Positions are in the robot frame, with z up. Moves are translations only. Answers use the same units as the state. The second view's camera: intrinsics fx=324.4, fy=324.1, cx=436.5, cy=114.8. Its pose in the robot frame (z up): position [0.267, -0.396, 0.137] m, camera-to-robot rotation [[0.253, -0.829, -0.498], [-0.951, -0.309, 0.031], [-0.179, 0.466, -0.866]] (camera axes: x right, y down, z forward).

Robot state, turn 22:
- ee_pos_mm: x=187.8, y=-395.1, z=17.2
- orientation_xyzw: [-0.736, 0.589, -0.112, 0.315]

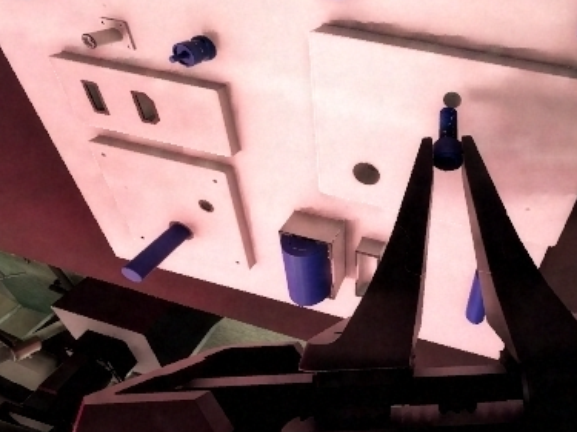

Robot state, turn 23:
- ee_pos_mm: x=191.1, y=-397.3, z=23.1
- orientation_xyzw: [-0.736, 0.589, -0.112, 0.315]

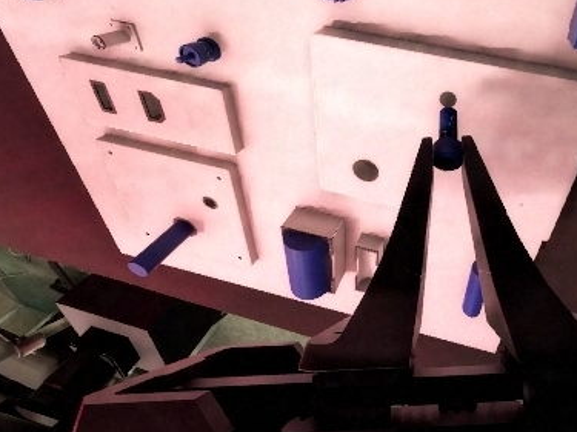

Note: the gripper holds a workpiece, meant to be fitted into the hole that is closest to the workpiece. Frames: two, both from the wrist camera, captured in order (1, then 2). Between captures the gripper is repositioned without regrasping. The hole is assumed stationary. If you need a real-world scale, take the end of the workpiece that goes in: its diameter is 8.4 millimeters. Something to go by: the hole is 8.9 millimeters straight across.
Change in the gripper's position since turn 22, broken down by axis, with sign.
x=3.3, y=-2.2, z=5.9
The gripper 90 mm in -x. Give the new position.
x=101.1, y=-397.3, z=23.1
